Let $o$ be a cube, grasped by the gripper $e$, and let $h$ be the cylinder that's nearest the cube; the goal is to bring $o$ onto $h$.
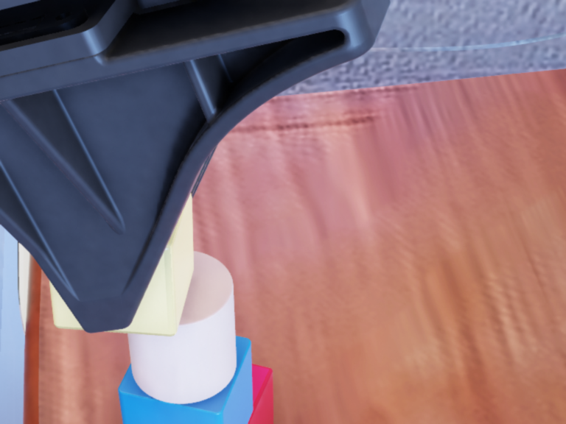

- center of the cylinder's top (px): (178, 286)
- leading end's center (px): (126, 297)
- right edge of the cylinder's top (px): (233, 280)
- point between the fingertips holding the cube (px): (131, 286)
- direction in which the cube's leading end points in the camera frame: [-0.01, 0.82, 0.57]
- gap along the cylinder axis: 3 mm
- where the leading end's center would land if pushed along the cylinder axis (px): (127, 306)
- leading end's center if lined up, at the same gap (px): (177, 277)

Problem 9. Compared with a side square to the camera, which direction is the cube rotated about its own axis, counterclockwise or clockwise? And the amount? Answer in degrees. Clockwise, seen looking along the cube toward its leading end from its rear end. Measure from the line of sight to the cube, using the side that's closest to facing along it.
14° clockwise

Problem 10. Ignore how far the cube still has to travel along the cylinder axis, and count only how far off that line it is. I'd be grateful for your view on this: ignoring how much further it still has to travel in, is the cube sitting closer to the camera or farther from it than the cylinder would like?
closer

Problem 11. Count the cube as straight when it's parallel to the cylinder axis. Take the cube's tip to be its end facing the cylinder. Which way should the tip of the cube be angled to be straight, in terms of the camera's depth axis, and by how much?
Away from the camera, 6°

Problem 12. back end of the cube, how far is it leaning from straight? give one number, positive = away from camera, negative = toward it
+6°
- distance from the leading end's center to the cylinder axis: 15 mm
